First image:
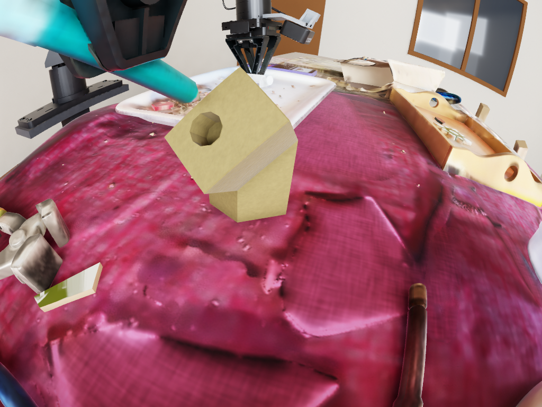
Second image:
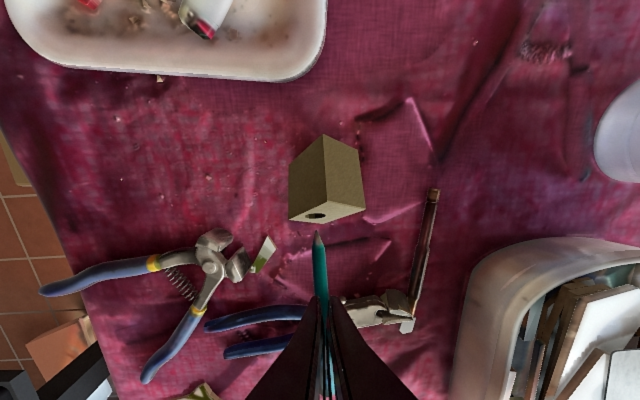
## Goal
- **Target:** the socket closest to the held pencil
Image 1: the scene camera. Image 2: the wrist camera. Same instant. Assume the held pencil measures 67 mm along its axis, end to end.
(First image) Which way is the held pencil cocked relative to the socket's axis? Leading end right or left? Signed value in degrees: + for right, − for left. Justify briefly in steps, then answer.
Leading end at (199, 99)
30 mm back along its center line: (138, 67)
If it were straight, that would be at (138, 60)
The difference has a component of 1.0 px right
At about 3.81 px/mm, that's 1.0 / 3.81 = 0.3 mm
Its tail end leans asin(0.3 / 30) = 1° that way, so its leading end points left
=> -1

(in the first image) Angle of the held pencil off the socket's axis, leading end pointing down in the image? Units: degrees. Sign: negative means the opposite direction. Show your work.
Leading end at (199, 99)
30 mm back along its center line: (138, 67)
If it were straight, that would be at (138, 60)
The difference has a component of 7.3 px down in the image
At about 4.2 px/mm, that's 7.3 / 4.2 = 1.7 mm
Its tail end leans asin(1.7 / 30) = 3° that way, so its leading end points up in the image
=> -3

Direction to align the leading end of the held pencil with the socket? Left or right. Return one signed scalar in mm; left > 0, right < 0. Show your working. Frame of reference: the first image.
Leading end at (199, 99), socket at (205, 128)
Gap along the axis ≈ 9.6 mm
Pushed straight in, it lands at (211, 108)
Its miss has a component of 5.5 px right
Scale that way ≈ 2.66 px/mm
Offset = 5.5 / 2.66 = 2.1 mm
=> 2.1

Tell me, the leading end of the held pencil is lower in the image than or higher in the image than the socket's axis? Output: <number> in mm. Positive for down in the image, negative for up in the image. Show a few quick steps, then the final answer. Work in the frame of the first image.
Leading end at (199, 99), socket at (205, 128)
Gap along the axis ≈ 9.6 mm
Pushed straight in, it lands at (211, 108)
Its miss has a component of 20.2 px up in the image
Scale that way ≈ 2.78 px/mm
Offset = 20.2 / 2.78 = 7.3 mm
=> -7.3
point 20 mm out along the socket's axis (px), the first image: (174, 114)
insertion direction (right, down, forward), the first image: [0.18, -0.08, 0.98]
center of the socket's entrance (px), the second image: (315, 216)
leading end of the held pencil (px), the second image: (316, 230)
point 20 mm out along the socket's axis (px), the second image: (316, 252)
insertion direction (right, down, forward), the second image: [-0.05, -0.94, 0.34]
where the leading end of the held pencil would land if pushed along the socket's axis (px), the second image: (315, 212)

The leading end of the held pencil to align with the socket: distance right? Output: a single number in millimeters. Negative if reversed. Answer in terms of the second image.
-0.2

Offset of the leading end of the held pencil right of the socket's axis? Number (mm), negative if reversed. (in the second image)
0.2
